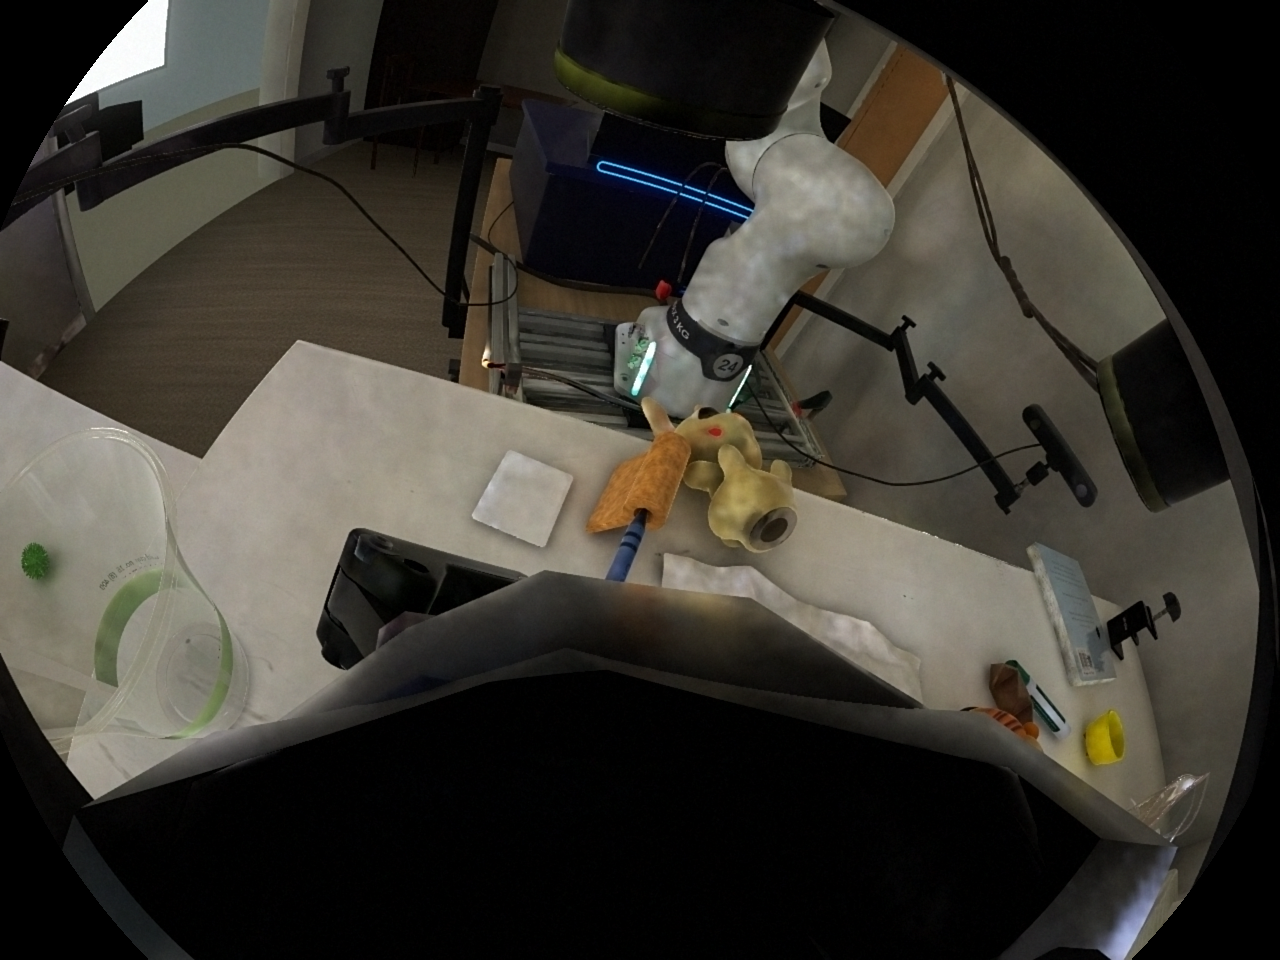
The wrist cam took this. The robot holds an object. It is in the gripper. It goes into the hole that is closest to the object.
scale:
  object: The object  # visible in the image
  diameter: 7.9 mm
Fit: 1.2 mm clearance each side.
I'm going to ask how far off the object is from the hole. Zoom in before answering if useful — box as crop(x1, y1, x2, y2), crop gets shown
crop(590, 470, 690, 570)
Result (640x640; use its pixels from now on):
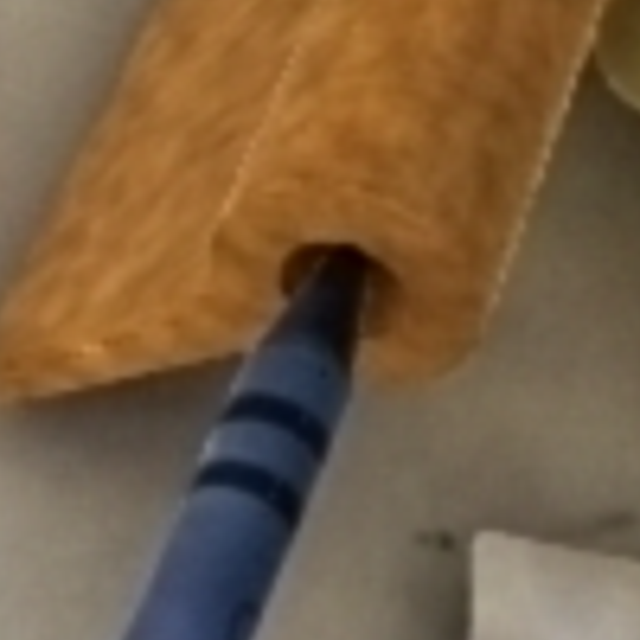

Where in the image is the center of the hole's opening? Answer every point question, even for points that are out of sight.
(343, 290)

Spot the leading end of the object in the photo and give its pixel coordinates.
(351, 255)

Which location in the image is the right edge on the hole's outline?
(407, 317)

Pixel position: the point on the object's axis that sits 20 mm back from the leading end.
(262, 463)

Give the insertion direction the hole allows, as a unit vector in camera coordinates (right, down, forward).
[0.30, -0.67, 0.68]

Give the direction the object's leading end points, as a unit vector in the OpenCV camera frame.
[0.31, -0.66, 0.68]

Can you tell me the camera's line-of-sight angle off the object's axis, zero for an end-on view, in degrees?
50

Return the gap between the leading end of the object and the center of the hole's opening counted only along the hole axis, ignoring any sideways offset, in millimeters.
2.2

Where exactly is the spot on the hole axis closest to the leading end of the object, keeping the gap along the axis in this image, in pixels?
(334, 312)

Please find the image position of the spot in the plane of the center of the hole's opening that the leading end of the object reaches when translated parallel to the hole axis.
(360, 234)

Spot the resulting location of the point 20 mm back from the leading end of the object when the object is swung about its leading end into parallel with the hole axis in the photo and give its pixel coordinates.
(263, 464)

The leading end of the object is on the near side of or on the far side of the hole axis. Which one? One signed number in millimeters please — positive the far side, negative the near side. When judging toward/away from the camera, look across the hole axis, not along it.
-6.7

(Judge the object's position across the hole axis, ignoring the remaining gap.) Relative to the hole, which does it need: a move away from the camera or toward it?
away
